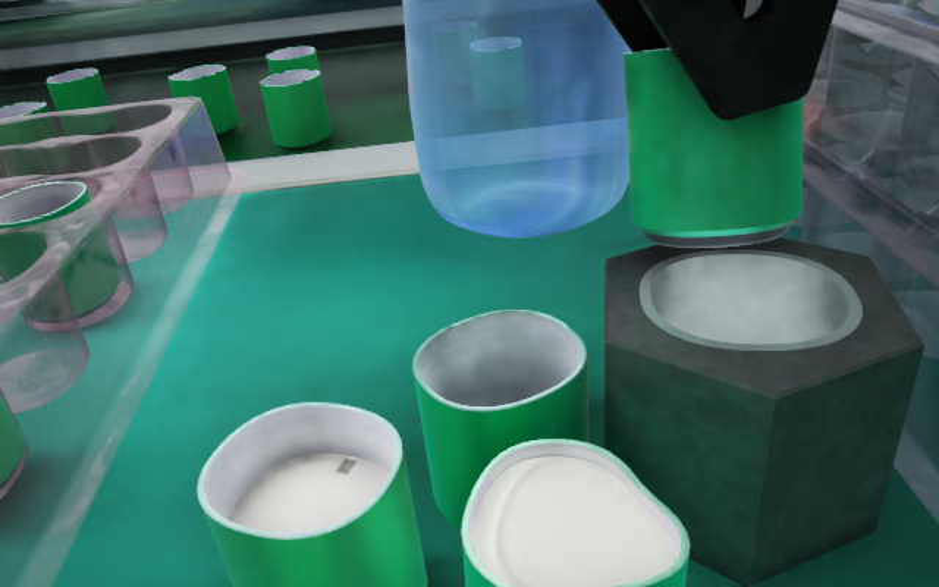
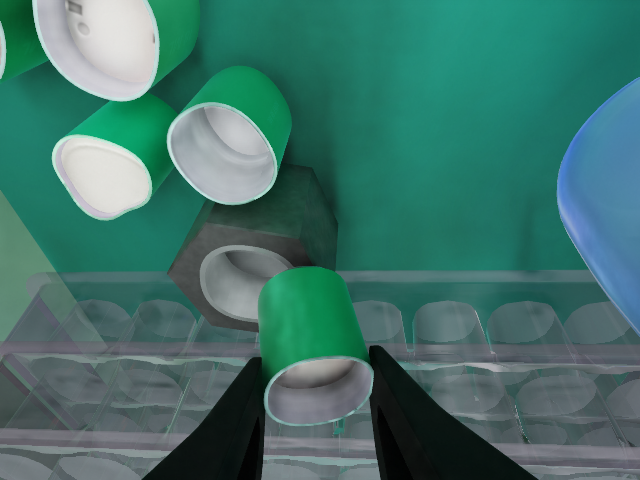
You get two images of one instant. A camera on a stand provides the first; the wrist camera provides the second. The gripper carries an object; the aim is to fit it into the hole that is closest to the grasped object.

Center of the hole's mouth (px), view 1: [745, 294]
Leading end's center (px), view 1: [713, 236]
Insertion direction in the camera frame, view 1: [0.09, 0.85, 0.51]
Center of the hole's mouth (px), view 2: [250, 287]
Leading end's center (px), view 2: [301, 293]
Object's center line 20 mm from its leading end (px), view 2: [310, 344]
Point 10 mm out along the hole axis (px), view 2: [243, 310]
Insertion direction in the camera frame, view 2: [0.07, -0.63, 0.77]
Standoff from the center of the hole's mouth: 2.9 mm
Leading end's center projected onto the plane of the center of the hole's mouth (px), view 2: [302, 287]
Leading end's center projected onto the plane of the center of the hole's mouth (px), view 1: [712, 249]

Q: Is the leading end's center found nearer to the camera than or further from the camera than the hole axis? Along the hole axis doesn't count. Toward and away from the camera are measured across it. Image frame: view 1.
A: Further

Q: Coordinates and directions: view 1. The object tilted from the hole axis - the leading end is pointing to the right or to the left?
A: Right

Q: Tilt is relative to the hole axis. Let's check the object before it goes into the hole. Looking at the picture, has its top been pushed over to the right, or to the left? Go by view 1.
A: Left

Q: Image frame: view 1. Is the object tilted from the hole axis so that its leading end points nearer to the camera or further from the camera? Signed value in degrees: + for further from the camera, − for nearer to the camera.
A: -13

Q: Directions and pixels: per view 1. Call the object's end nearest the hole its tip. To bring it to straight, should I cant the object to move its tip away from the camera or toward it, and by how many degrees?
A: Tip away from the camera, 13°

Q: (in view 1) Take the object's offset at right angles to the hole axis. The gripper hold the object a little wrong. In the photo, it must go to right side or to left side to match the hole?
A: Right side

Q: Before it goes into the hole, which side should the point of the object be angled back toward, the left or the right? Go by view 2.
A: It should be angled back toward the right.

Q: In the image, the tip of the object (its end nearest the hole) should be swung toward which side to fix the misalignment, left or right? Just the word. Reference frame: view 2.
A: right
